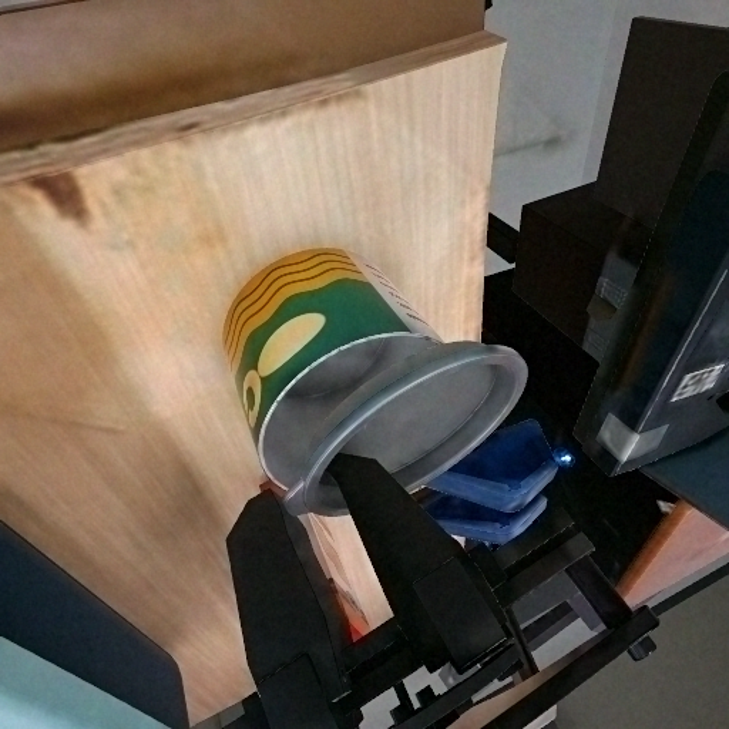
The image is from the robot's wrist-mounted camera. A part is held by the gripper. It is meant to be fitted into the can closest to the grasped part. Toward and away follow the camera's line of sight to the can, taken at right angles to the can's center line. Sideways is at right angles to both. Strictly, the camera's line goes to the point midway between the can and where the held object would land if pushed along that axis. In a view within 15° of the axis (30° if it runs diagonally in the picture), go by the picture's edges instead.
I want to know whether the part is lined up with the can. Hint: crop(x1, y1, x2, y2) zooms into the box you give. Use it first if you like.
crop(170, 200, 610, 640)
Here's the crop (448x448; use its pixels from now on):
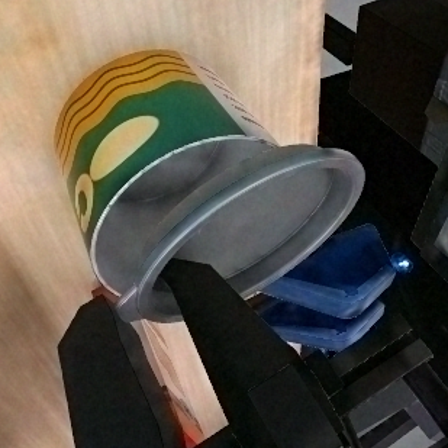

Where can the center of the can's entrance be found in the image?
(202, 229)

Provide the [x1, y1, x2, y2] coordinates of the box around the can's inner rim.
[96, 139, 296, 301]

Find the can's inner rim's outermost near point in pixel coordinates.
(157, 163)

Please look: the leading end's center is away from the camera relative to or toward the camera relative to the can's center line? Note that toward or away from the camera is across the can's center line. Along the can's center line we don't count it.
Toward

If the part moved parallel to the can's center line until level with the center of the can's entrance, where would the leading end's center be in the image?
(224, 200)

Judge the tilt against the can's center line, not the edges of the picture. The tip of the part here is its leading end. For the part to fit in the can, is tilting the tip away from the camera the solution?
Yes

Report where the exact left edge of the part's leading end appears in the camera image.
(145, 282)

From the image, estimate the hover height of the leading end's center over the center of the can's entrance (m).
0.0093 m

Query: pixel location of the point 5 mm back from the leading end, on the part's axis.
(249, 237)

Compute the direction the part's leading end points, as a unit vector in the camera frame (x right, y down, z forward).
[-0.47, -0.72, 0.51]

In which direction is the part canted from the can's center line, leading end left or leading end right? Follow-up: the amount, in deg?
Left, 1°

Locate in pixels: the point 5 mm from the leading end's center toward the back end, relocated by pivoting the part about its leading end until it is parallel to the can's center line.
(247, 235)

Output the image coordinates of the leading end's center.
(239, 222)
